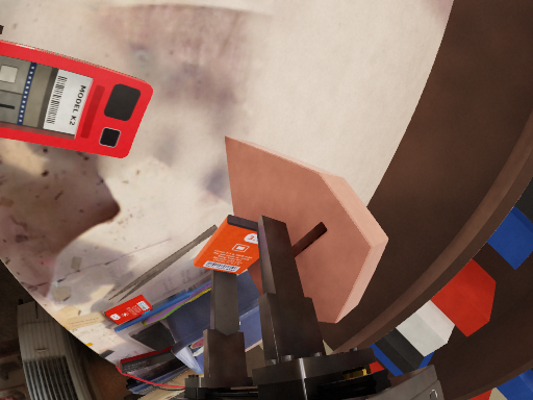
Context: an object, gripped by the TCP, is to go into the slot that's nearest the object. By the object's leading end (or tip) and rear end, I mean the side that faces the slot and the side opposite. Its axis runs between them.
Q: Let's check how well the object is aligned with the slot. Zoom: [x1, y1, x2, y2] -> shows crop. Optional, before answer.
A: [180, 180, 350, 350]
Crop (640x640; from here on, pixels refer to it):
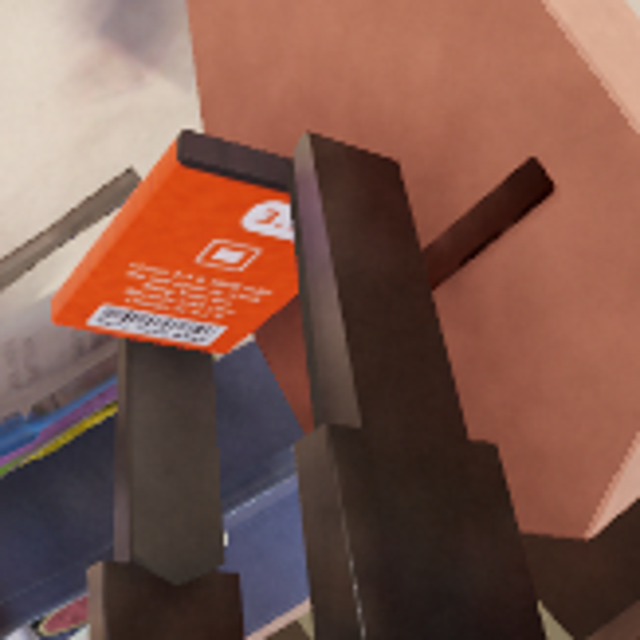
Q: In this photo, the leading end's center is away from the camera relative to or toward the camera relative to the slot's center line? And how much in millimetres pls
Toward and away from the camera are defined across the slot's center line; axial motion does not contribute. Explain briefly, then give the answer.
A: Leading end at (299, 279), slot at (425, 272)
Gap along the axis ≈ 4.6 mm
Pushed straight in, it lands at (317, 275)
Its miss has a component of 105.5 px away from the camera
Scale that way ≈ 4.72 px/mm
Offset = 105.5 / 4.72 = 22.4 mm
Answer: Away, 22.4 mm
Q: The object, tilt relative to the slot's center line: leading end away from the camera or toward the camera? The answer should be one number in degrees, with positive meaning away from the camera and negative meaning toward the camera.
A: -12
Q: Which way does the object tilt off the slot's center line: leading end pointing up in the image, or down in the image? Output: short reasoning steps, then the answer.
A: Leading end at (299, 279)
30 mm back along its center line: (130, 243)
If it were straight, that would be at (153, 308)
The difference has a component of 69.6 px up in the image
At about 6.79 px/mm, that's 69.6 / 6.79 = 10.3 mm
Its rear end leans asin(10.3 / 30) = 20° that way, so its leading end points down in the image
Answer: Down
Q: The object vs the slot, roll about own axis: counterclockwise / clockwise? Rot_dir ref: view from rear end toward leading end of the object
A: Clockwise
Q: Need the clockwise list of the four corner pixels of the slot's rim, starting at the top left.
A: (317, 336), (534, 153), (558, 189), (334, 367)
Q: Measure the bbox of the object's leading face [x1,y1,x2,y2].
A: [223, 182, 395, 356]
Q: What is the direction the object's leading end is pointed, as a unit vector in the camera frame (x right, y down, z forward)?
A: [0.83, 0.28, 0.49]
